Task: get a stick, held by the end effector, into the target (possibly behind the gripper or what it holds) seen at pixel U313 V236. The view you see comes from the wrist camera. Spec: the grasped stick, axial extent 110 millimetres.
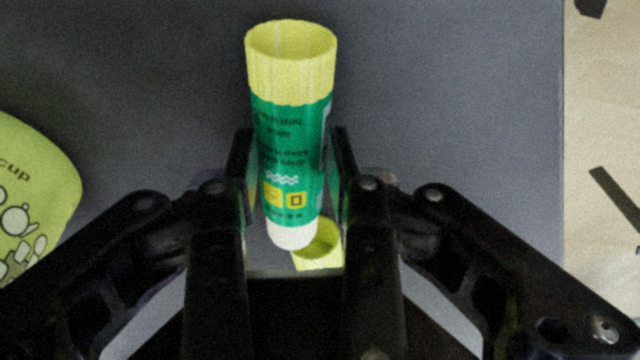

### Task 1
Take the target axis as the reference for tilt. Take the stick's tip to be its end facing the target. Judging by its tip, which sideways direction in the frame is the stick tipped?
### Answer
Left
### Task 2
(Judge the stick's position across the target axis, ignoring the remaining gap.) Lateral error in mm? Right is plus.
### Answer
-10.7 mm
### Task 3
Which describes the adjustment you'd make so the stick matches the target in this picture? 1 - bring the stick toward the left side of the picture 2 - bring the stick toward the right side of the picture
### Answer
2
